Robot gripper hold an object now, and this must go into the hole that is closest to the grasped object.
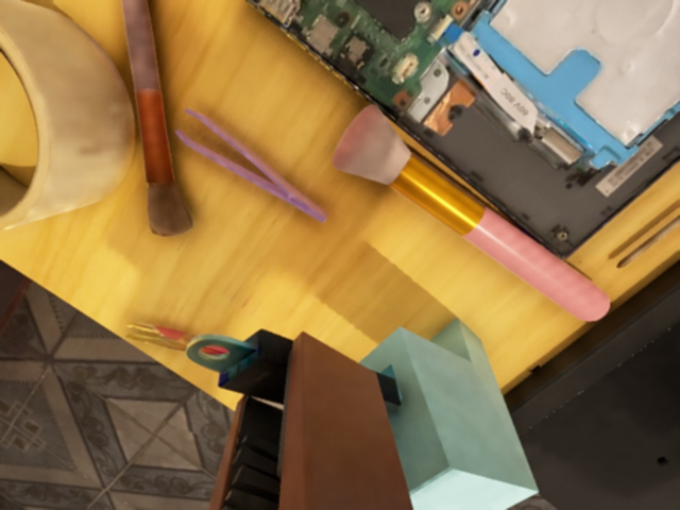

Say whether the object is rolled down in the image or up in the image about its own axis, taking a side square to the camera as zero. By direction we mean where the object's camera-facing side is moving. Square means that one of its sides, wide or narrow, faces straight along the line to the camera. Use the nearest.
Up

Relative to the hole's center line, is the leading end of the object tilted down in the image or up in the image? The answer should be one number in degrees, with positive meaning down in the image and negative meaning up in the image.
0

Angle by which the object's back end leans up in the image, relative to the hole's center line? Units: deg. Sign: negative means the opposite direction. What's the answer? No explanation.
0

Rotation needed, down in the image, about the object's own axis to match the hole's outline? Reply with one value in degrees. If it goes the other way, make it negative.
-7

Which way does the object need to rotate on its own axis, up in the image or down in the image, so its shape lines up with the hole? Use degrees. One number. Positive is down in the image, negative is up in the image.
-7

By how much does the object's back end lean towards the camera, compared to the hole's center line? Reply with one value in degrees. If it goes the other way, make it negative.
2

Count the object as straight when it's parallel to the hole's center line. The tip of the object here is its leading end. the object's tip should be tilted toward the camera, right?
yes

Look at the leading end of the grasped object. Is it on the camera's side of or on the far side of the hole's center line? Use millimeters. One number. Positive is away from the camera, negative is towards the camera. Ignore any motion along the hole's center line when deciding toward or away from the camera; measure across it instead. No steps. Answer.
-4.5

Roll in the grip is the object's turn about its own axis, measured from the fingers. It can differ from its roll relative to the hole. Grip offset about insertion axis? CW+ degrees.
+11°
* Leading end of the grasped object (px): [380, 403]
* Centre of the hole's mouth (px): [373, 399]
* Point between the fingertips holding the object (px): [306, 390]
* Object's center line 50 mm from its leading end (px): [252, 360]
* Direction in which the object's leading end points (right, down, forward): [0.75, 0.43, 0.50]
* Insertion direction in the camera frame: [0.76, 0.43, 0.48]
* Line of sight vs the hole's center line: 49°

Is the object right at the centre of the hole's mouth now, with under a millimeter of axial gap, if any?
Yes
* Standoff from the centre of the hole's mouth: 0.4 mm
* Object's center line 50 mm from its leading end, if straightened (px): [251, 358]
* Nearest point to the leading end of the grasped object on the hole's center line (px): [372, 398]
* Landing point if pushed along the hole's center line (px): [381, 404]
